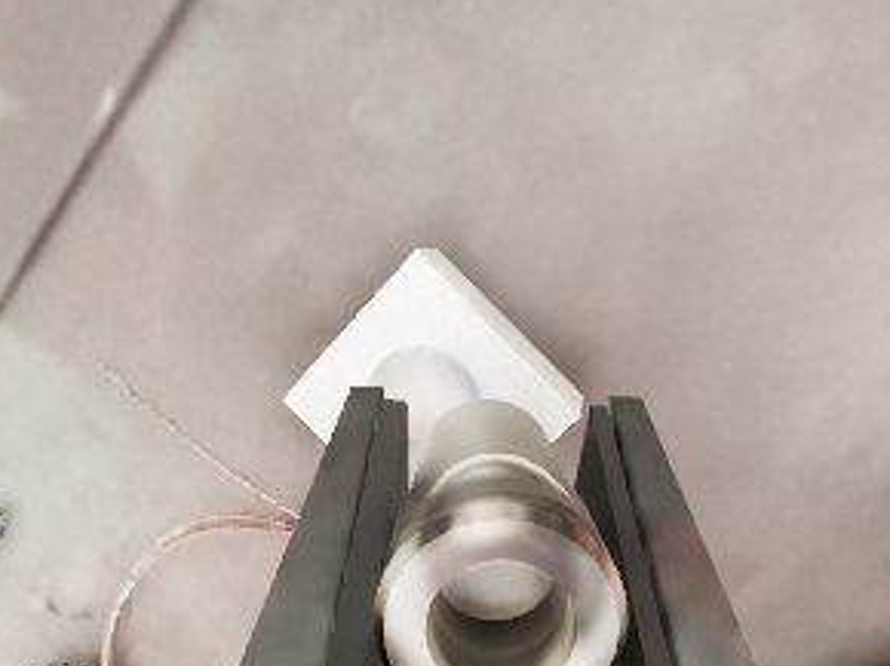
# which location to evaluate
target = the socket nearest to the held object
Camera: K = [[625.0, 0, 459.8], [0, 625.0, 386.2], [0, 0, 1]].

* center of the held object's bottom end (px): (486, 463)
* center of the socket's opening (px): (422, 404)
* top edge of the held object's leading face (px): (487, 398)
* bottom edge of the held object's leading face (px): (485, 526)
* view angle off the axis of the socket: 21 degrees
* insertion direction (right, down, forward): [0.22, -0.22, 0.95]
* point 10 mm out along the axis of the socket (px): (406, 418)
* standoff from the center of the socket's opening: 23.2 mm
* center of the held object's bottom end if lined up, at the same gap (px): (381, 440)
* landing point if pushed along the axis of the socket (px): (508, 422)
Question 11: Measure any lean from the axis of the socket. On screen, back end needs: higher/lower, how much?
Lower, 2°
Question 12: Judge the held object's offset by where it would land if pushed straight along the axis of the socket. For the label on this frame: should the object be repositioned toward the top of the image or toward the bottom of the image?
Top
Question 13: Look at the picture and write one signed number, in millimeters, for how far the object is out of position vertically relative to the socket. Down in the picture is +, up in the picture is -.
+2.6 mm
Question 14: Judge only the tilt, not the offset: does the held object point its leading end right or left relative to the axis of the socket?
left
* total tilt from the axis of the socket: 12 degrees
